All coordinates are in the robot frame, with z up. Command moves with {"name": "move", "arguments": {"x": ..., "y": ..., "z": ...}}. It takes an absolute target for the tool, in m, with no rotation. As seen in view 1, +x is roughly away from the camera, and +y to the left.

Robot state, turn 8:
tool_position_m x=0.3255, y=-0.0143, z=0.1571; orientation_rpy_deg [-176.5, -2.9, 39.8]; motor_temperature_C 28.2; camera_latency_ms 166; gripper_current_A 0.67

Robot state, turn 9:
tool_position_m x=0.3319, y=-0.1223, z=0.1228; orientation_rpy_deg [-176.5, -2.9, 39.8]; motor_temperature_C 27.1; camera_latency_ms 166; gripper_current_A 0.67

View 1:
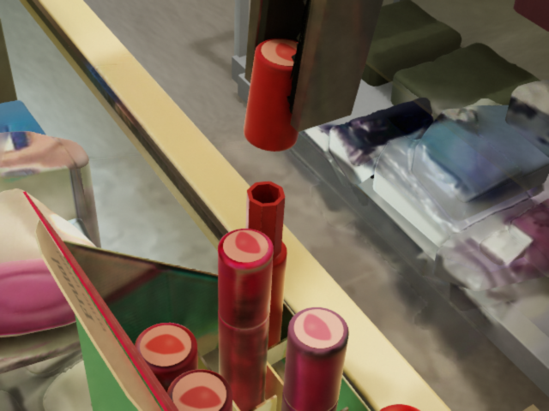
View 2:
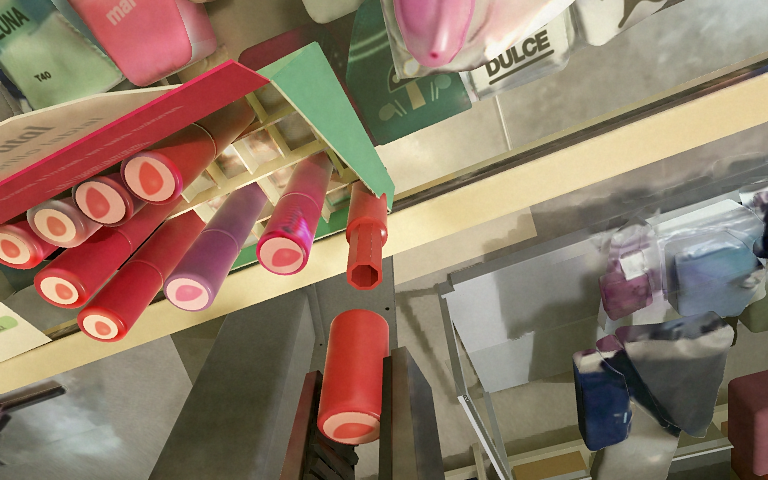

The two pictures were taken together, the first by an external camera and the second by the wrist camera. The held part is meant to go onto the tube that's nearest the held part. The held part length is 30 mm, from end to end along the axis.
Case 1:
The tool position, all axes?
x=0.3319, y=-0.1223, z=0.1228
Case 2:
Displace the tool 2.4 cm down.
{"name": "move", "arguments": {"x": 0.3319, "y": -0.1223, "z": 0.0988}}
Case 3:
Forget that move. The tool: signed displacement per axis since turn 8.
x=0.0064, y=-0.1080, z=-0.0343
